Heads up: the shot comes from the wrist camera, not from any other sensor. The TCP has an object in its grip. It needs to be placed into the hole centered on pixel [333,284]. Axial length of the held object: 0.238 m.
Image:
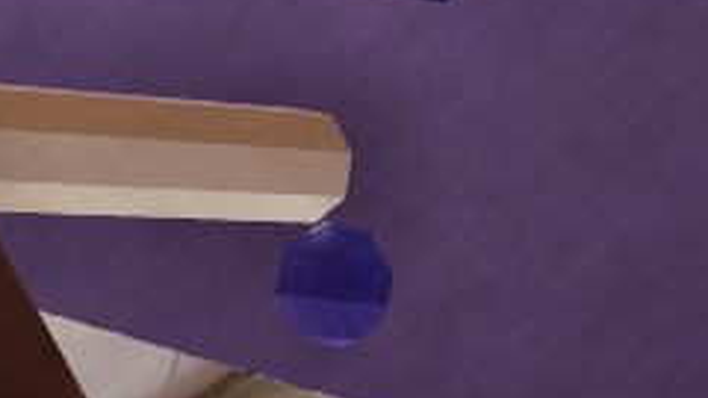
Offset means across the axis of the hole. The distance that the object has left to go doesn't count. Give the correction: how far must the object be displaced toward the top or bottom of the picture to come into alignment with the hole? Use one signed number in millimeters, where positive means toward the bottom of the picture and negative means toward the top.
+7.2 mm
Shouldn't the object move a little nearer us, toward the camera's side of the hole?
No
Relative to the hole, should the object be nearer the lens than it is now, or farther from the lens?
Farther
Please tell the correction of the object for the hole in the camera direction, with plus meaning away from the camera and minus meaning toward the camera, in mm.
+7.7 mm
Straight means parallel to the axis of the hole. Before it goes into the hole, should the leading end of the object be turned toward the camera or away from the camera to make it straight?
away
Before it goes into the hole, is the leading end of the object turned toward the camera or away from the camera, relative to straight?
toward
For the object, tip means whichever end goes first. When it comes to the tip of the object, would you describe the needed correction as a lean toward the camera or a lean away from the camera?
Away
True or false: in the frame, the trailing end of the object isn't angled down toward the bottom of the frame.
False
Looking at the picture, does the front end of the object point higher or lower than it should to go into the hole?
higher
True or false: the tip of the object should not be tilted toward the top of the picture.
True
